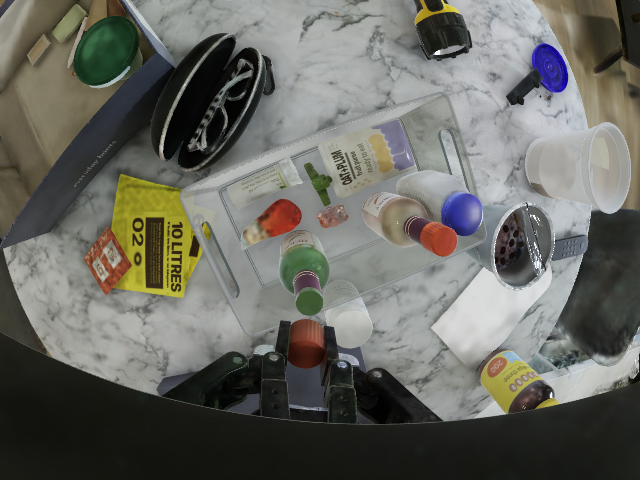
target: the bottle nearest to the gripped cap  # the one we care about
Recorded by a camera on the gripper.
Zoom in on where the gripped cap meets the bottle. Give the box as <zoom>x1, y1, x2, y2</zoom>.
<zoom>270, 270, 380, 380</zoom>
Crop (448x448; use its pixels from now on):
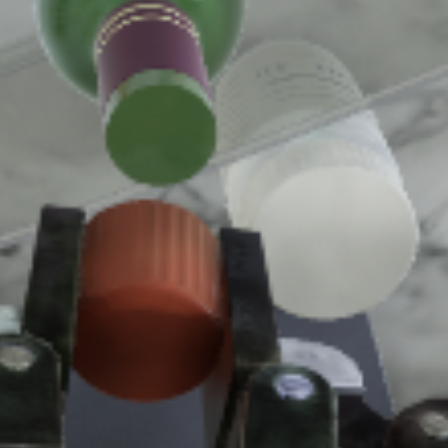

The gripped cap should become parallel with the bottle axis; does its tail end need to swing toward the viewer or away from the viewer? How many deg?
Toward, 6.5°

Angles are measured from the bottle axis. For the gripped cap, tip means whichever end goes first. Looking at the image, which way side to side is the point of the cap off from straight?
Right

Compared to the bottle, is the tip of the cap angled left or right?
Right.

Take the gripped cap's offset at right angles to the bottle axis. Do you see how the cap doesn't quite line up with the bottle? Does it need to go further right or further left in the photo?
It needs to go further right.

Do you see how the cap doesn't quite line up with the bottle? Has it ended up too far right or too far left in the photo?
It's ended up too far left.

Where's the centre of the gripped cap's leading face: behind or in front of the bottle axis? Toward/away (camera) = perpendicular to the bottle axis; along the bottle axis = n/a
Behind

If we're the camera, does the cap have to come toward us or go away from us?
toward us

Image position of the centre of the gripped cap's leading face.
(145, 260)

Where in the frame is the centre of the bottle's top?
(161, 136)

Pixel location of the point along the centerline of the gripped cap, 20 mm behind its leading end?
(143, 339)

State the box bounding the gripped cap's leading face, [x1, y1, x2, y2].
[70, 198, 220, 317]

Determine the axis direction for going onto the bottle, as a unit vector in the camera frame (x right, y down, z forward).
[-0.10, -0.22, 0.97]

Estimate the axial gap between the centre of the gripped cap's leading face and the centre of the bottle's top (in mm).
35 mm

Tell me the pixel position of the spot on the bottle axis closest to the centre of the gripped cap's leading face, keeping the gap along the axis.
(176, 224)

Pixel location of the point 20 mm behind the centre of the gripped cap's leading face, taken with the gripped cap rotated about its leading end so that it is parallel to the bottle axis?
(153, 326)

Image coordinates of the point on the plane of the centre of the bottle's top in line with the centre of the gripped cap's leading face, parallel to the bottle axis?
(135, 167)
